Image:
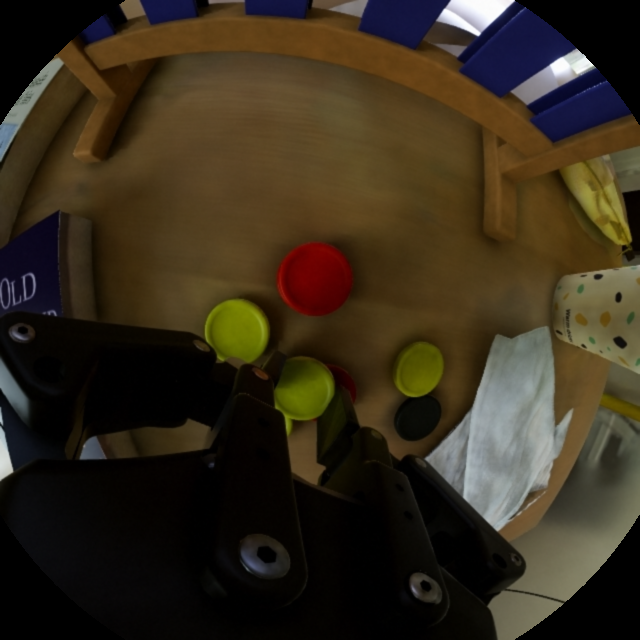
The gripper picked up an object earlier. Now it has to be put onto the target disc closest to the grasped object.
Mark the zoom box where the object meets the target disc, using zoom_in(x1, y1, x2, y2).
zoom_in(170, 300, 350, 480)
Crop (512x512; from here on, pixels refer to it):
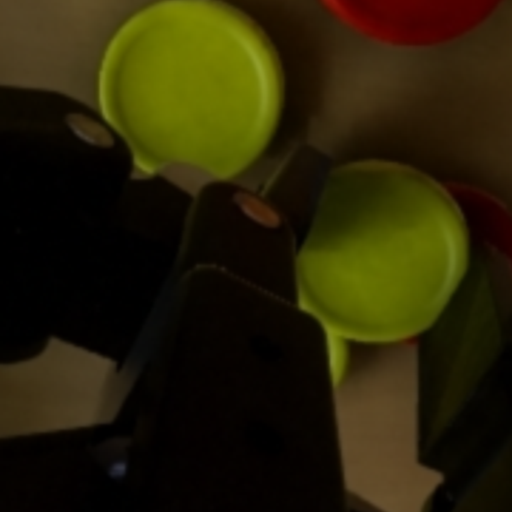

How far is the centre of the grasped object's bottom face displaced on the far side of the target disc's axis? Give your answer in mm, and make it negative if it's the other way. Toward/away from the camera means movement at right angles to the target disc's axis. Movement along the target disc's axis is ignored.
-10

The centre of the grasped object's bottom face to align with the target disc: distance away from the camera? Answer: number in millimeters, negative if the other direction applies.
+10

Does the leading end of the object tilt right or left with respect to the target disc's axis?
right

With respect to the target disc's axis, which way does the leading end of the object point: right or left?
right

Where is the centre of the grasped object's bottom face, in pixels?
[375, 248]

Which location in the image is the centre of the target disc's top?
[446, 274]

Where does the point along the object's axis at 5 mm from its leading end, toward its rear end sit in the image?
[375, 259]

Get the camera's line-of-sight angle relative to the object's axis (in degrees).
22 deg

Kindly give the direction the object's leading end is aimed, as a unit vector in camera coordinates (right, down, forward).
[-0.04, -0.13, 0.99]

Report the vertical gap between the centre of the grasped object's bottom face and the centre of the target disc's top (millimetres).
2 mm

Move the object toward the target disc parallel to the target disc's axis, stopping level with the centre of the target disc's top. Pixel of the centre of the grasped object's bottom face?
[374, 242]

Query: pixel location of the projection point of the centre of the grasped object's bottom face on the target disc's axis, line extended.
[448, 280]
